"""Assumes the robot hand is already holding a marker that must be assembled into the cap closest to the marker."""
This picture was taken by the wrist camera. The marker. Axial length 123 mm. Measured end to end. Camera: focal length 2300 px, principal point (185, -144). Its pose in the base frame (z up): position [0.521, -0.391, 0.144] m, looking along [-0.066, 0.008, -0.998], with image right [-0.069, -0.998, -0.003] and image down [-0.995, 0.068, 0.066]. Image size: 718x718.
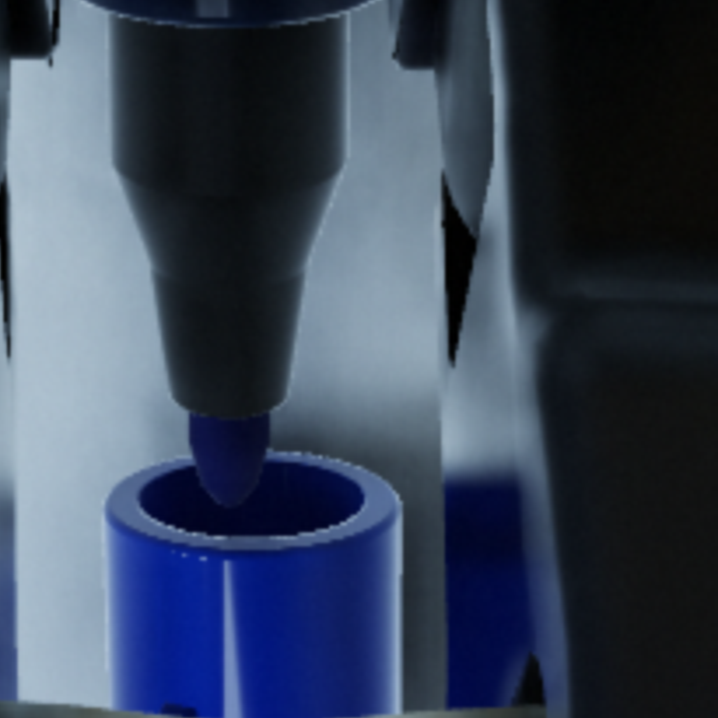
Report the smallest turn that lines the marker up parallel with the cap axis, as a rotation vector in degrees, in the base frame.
[1, 10, 0]
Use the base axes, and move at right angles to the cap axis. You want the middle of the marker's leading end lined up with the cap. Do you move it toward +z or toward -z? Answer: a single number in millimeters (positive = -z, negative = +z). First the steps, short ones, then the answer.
Move to the right ≈ 1.3 mm, along [-0.06, -1.00, 0.02]
Move further from the camera ≈ 7.7 mm, along [0.00, -0.02, -1.00]
z: 1.3 × 0.02 + 7.7 × -1.0 = -7.7 mm
Answer: +7.7
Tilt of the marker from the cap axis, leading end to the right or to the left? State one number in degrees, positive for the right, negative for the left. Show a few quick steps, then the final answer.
Leading end at (229, 504)
20 mm back along its center line: (228, 170)
If it were straight, that would be at (225, 152)
The difference has a component of 3.2 px to the right
At about 18.18 px/mm, that's 3.2 / 18.18 = 0.2 mm
Its back end leans asin(0.2 / 20) = 1° that way, so its leading end points to the left
Answer: -1
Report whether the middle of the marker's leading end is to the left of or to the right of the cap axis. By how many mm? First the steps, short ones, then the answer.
Leading end at (229, 504), cap at (251, 497)
Gap along the axis ≈ 2.3 mm
Pushed straight in, it lands at (229, 544)
Its miss has a component of 22.1 px to the left
Scale that way ≈ 17.23 px/mm
Offset = 22.1 / 17.23 = 1.3 mm
Answer: left, 1.3 mm
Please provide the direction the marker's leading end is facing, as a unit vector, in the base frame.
[-0.98, 0.06, -0.17]
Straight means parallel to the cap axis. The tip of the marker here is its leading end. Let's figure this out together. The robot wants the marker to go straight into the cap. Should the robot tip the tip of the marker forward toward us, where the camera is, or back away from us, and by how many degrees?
Forward toward us, 10 degrees.
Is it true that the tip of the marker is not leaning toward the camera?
Yes
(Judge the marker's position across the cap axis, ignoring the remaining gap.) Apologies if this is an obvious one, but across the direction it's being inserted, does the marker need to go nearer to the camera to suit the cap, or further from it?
further
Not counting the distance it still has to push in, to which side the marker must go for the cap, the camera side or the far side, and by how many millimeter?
To the far side, 7.7 mm.
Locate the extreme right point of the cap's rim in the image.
(366, 497)
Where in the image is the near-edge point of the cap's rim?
(252, 539)
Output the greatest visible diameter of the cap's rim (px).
228 px
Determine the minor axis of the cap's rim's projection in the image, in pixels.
79 px
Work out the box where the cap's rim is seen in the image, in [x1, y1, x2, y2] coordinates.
[137, 460, 365, 538]
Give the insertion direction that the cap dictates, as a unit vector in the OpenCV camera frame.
[0.01, 1.00, 0.07]
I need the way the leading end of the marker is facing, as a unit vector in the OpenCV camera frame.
[0.01, 0.97, 0.23]
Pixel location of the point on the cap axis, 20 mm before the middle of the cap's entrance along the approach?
(248, 166)
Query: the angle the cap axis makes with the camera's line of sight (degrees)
71 degrees
